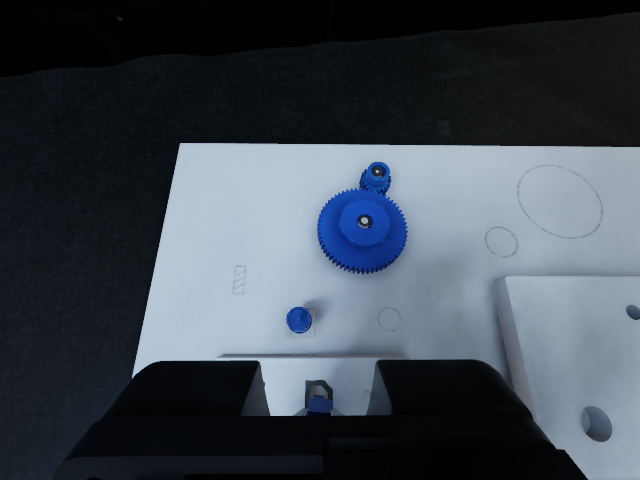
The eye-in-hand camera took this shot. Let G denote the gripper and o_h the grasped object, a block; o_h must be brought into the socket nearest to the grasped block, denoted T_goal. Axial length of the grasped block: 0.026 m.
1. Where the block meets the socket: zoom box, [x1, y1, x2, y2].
[270, 360, 370, 460]
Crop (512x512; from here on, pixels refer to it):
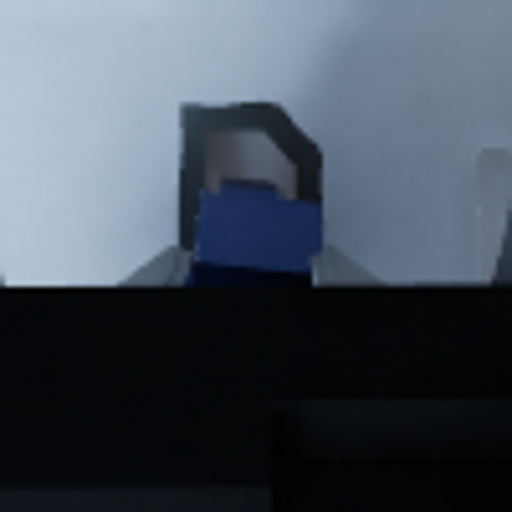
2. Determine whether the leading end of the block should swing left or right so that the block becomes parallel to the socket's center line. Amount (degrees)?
Hard to tell from this view: probably between 24° left and 7° right. A closer look or another angle would help.
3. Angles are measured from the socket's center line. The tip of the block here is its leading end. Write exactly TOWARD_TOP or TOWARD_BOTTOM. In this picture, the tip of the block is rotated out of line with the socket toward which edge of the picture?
TOWARD_TOP
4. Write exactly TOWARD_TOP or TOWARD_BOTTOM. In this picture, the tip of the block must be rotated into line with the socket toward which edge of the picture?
TOWARD_BOTTOM
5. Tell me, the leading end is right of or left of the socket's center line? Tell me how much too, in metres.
0.0000 m
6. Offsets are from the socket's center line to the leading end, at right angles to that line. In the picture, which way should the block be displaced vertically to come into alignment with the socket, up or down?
Up
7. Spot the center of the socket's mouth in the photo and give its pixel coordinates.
(250, 225)
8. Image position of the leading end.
(250, 262)
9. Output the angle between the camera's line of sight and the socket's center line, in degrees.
9°
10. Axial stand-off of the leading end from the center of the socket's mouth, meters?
Unclear when looking along the axis: probably 0.0000 to 0.0080 m. A look from the side would settle it.
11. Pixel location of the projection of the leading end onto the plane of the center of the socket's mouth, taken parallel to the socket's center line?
(249, 254)
